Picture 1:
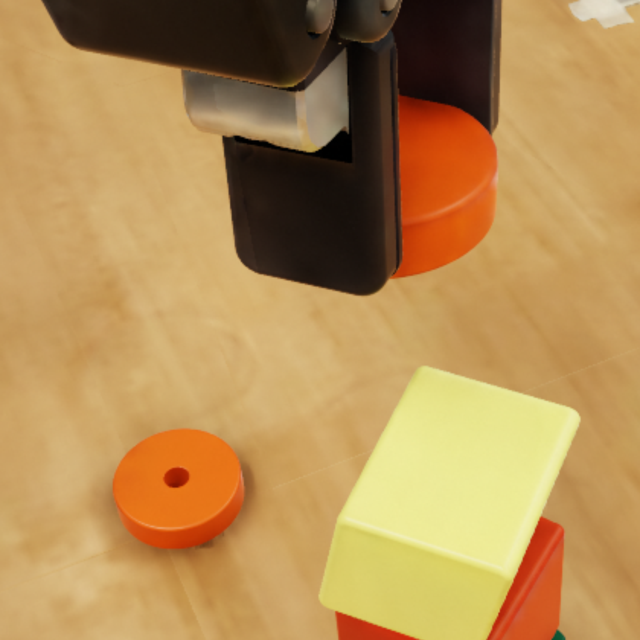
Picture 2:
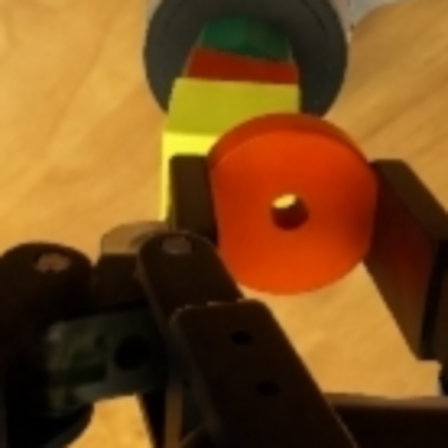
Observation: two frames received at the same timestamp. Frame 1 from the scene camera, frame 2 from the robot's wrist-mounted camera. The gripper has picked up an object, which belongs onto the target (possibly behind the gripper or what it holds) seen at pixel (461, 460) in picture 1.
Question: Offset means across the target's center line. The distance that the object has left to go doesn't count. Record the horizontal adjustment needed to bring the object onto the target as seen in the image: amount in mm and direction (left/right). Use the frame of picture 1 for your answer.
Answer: 12 mm right
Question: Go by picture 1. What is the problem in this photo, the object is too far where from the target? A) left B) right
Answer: A
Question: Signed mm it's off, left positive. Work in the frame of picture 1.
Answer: 12 mm
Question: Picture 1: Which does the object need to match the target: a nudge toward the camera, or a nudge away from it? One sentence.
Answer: It needs a nudge toward the camera.
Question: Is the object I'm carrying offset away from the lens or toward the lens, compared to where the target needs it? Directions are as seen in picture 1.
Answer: It's offset away from the lens.
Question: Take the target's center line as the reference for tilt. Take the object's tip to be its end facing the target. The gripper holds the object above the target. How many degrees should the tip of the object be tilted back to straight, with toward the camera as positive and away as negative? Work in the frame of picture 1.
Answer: -8°
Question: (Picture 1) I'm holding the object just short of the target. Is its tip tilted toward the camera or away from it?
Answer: Toward the camera.
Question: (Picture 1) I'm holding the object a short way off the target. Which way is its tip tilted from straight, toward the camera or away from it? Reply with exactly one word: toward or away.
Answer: toward
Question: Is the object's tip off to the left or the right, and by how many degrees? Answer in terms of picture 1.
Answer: The left, 2°
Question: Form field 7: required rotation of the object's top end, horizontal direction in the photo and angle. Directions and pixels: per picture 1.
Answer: Left, 2°
